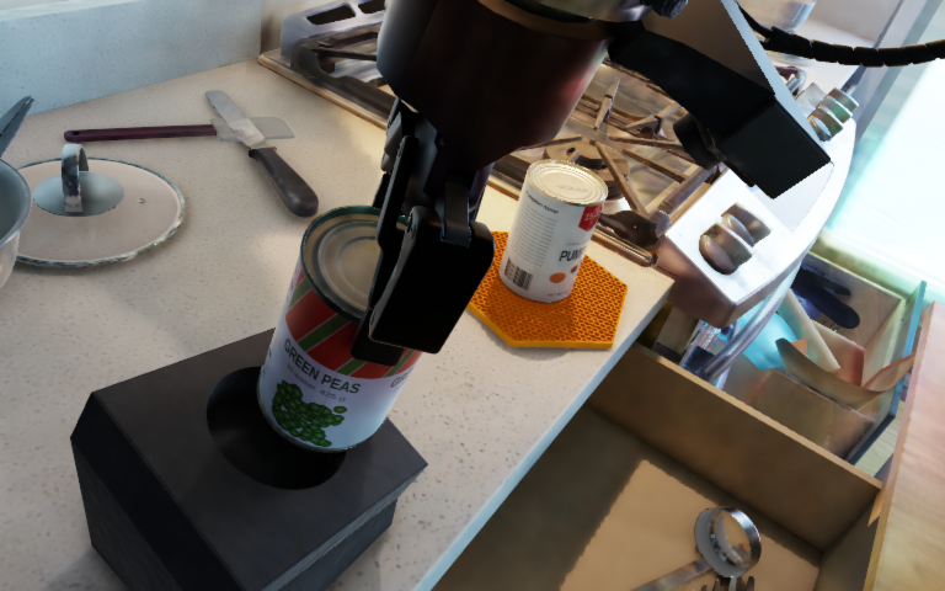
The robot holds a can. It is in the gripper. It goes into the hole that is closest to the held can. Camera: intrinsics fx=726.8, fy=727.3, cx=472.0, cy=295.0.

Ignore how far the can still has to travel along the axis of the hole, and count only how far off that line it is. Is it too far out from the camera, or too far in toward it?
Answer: Too far out from the camera, 25.9 mm.
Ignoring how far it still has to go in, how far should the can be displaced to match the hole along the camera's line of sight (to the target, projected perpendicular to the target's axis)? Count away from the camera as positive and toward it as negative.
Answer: -25.9 mm
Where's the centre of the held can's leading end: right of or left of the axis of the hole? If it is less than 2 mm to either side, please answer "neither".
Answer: right
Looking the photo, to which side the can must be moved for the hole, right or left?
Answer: Left
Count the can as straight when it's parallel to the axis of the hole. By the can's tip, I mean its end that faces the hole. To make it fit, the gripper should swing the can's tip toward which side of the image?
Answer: Left
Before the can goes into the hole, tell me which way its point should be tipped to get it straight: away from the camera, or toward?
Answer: Toward
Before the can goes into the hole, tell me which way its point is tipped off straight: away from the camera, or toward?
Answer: Away
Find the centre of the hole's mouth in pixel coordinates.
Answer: [280, 424]
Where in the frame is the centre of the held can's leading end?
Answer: [324, 393]
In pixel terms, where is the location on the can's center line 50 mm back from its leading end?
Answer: [347, 341]
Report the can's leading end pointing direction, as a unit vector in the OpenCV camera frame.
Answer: [-0.38, 0.63, 0.68]
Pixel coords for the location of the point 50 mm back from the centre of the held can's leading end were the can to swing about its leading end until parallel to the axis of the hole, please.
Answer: [366, 336]
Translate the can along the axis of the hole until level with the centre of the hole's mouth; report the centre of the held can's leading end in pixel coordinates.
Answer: [314, 406]
